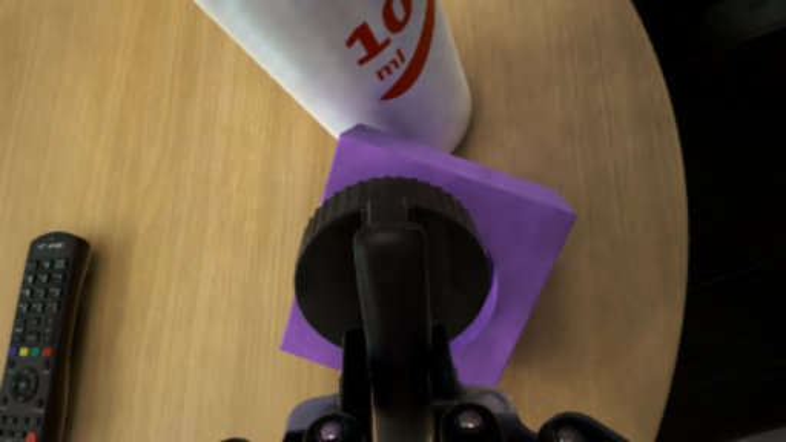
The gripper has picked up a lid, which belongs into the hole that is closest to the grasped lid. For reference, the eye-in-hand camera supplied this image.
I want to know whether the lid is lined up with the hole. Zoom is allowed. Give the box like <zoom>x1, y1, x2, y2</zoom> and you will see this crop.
<zoom>190, 12, 620, 442</zoom>
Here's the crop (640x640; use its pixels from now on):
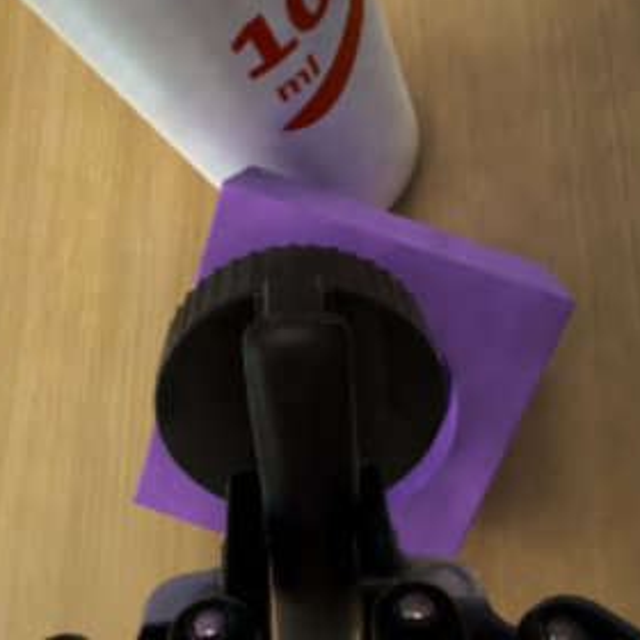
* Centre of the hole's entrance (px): [335, 409]
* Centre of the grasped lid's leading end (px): [298, 362]
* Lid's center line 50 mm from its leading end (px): [308, 509]
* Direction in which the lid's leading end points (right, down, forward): [-0.04, -0.52, 0.85]
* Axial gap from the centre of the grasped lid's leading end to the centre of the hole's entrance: 19.2 mm
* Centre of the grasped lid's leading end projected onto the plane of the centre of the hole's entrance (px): [306, 337]
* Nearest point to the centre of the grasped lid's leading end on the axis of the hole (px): [329, 441]
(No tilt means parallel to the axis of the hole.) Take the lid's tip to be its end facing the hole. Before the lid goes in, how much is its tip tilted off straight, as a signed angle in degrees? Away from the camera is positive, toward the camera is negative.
-12°
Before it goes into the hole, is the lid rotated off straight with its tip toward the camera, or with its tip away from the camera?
It's rotated with its tip toward the camera.
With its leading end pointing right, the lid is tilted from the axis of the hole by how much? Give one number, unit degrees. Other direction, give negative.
-12
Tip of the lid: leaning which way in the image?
Left
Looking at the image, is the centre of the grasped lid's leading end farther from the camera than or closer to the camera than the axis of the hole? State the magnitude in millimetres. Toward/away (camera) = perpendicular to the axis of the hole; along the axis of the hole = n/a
Closer, 19.6 mm
